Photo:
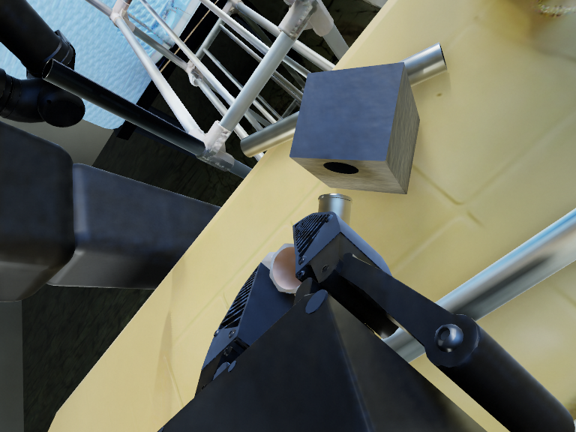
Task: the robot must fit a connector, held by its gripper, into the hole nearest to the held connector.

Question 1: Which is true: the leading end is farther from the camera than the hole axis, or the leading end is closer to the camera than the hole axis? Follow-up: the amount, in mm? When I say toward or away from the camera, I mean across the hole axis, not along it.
Can't tell exactly from this view: somewhere between 3 mm closer and 7 mm farther. A closer look or another angle would help.
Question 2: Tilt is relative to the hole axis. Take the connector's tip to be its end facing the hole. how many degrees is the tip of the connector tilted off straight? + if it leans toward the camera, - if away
-5.1°
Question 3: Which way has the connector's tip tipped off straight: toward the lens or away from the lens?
Away from the lens, by 5.1°.
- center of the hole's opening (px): (340, 168)
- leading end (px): (335, 194)
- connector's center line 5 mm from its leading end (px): (335, 202)
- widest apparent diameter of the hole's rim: 36 px
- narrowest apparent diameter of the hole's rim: 10 px
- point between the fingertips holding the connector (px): (294, 259)
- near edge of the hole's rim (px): (341, 162)
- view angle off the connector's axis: 73.1 degrees
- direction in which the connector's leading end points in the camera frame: [0.11, -0.97, 0.21]
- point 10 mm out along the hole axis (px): (337, 182)
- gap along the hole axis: 19 mm
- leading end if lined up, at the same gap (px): (335, 195)
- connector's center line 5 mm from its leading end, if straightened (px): (334, 202)
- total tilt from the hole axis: 8.1 degrees
